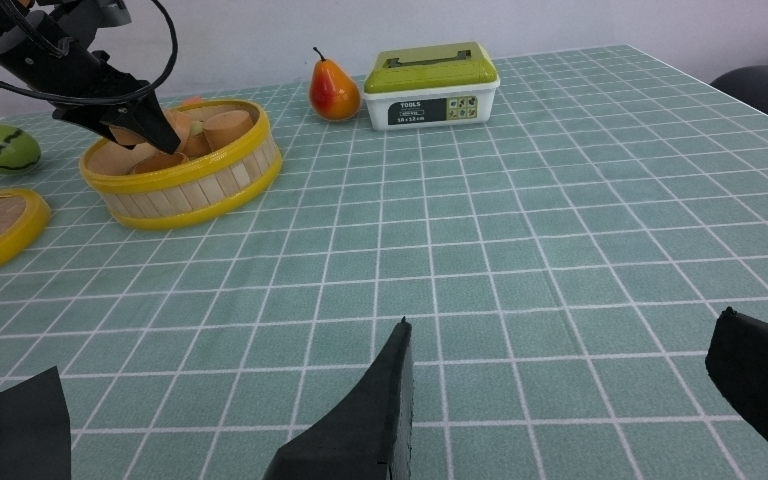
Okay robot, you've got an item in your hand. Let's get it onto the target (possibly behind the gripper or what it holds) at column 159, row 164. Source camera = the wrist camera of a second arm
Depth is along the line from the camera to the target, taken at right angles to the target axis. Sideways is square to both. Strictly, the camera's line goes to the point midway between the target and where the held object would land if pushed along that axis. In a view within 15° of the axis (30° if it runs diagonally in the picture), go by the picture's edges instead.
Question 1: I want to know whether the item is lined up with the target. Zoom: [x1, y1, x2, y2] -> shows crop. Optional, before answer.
[100, 100, 210, 210]
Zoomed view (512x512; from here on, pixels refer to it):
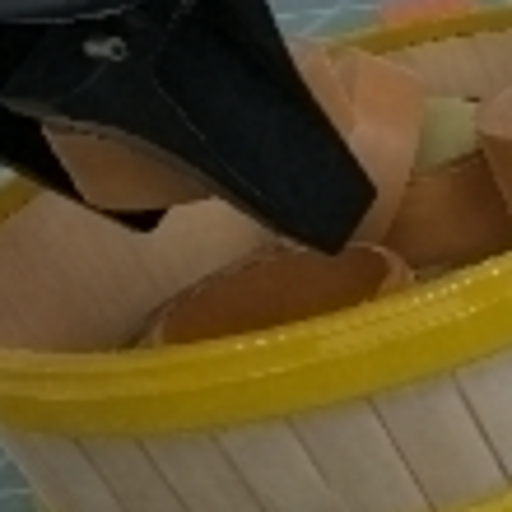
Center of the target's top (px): (277, 297)
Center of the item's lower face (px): (223, 155)
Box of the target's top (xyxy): [153, 243, 395, 358]
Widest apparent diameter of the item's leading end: 283 px
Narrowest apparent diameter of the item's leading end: 75 px
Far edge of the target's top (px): (256, 261)
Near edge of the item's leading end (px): (245, 189)
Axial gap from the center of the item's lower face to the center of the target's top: 34.8 mm
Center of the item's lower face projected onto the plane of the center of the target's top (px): (299, 283)
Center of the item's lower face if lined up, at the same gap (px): (199, 168)
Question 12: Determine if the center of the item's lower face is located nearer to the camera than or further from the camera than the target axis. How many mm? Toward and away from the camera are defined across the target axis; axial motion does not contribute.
Can't tell exactly from this view: somewhere between 4.0 mm nearer and 10.0 mm further. I'd look again from closer, or from another side.
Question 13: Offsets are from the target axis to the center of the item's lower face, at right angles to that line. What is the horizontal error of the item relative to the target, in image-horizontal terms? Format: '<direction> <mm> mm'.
right 6.1 mm
